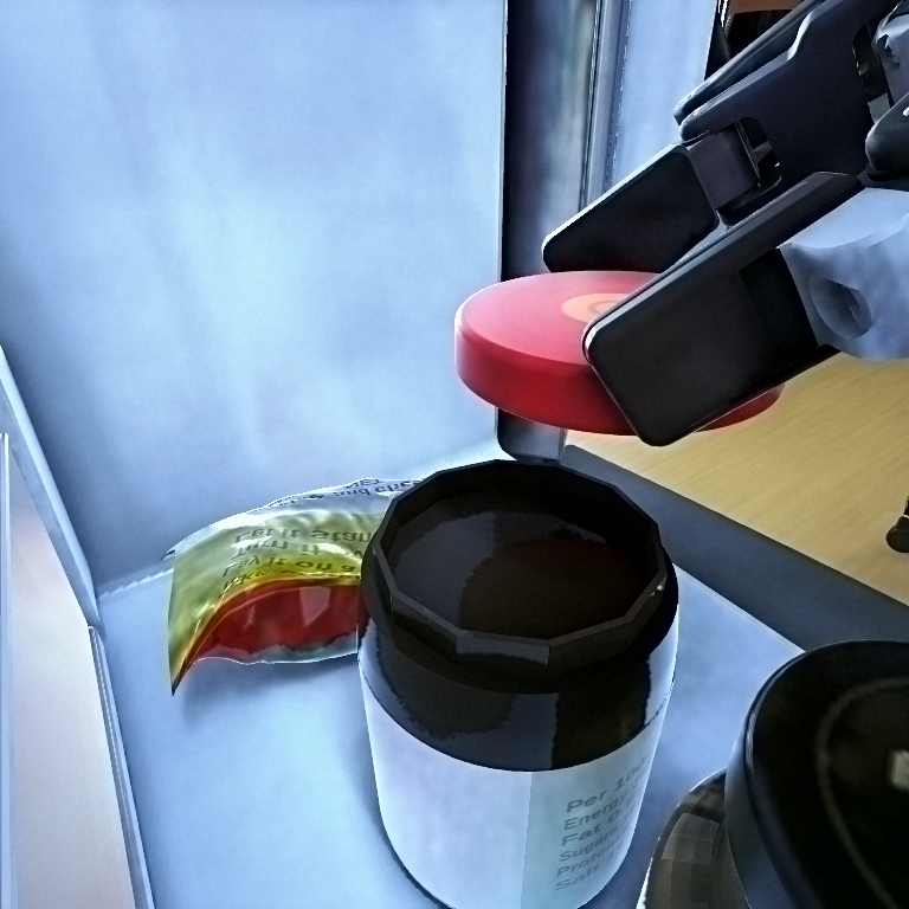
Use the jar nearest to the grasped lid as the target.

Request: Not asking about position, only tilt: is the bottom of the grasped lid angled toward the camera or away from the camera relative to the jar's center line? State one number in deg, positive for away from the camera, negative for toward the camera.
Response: 1
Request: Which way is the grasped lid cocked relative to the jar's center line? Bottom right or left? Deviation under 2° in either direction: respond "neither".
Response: neither
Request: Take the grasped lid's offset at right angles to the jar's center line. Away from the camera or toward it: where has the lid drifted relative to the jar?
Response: Away from it
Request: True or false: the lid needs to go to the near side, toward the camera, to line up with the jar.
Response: True
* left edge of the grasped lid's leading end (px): (457, 353)
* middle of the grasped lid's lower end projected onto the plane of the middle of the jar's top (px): (595, 475)
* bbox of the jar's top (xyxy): [374, 460, 665, 644]
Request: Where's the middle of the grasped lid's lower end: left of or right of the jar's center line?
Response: right
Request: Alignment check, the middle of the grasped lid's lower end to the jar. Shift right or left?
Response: left
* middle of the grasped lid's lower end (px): (610, 361)
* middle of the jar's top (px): (517, 533)
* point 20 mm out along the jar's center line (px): (521, 446)
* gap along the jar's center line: 28.0 mm
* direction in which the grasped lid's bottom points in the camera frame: [0.03, 0.85, 0.52]
